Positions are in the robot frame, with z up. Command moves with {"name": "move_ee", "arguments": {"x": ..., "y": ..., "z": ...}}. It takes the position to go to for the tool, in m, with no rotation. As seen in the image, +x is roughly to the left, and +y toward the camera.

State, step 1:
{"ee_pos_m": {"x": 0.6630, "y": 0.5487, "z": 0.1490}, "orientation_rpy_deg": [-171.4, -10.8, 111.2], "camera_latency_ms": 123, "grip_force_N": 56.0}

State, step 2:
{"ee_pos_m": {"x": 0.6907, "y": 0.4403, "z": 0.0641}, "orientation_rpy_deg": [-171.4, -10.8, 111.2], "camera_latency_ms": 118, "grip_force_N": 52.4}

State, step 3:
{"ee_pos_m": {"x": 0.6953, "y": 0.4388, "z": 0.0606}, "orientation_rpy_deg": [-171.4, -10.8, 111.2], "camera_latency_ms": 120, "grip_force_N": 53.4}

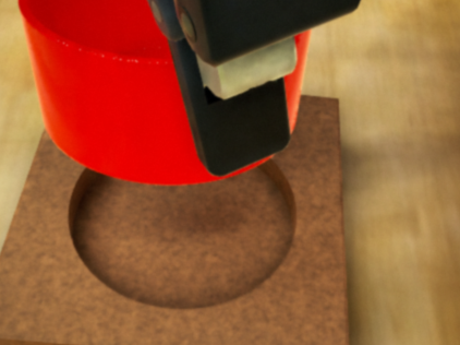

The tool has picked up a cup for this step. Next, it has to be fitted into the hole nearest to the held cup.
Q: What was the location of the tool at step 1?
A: {"x": 0.6630, "y": 0.5487, "z": 0.1490}
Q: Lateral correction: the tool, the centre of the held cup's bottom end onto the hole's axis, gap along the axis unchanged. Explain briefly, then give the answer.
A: Now at {"x": 0.6953, "y": 0.4388, "z": 0.0606}
Move by {"x": -0.0036, "y": 0.0070, "z": 0.0000}
x: 0.6953 - 0.0036 = 0.6917
y: 0.4388 + 0.0070 = 0.4458
z: 0.0606 + 0.0000 = 0.0606
=> {"name": "move_ee", "arguments": {"x": 0.6917, "y": 0.4458, "z": 0.0606}}
